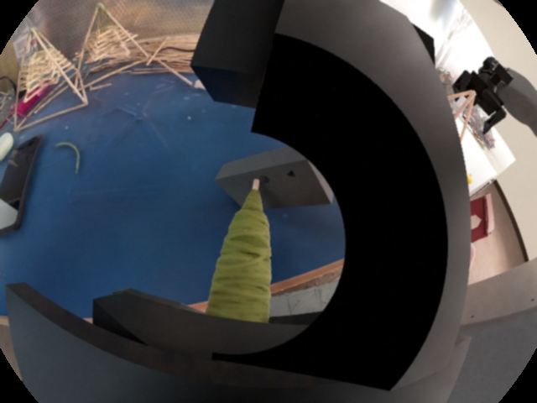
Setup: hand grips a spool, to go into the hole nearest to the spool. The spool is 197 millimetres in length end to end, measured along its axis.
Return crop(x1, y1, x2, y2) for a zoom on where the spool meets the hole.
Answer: crop(200, 140, 300, 240)
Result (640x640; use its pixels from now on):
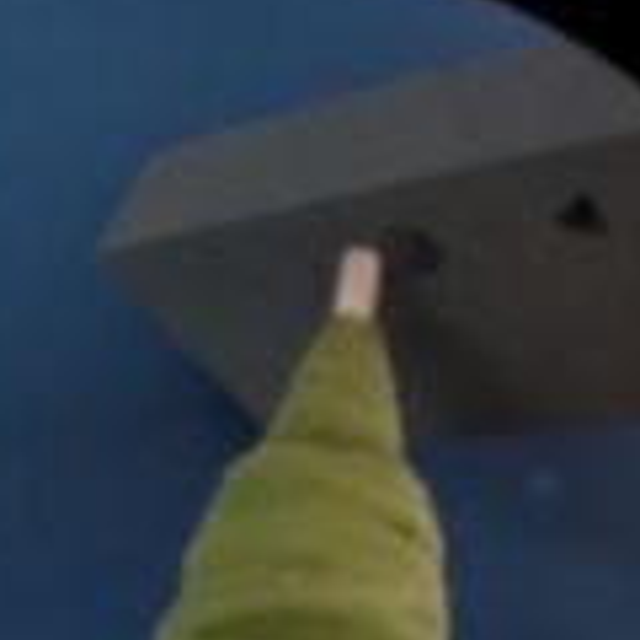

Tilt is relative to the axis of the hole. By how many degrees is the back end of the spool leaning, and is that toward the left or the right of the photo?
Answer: 13°, toward the right.

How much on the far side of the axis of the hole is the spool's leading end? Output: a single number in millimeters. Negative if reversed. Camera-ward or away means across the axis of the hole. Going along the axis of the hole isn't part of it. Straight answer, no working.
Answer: 4

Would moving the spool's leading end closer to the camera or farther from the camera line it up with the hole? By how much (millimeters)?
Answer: 4 mm closer

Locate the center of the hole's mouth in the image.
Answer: [408, 249]

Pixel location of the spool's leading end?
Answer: [362, 256]

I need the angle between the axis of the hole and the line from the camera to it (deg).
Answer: 53

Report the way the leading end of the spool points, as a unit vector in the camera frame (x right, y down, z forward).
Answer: [0.09, -0.85, 0.51]

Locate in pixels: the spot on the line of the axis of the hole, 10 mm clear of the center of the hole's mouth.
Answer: [380, 316]

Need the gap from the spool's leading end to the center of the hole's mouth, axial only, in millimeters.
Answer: 1

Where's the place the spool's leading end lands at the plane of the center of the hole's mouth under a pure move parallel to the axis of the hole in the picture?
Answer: [365, 250]

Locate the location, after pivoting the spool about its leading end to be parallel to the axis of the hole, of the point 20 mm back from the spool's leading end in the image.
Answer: [301, 392]
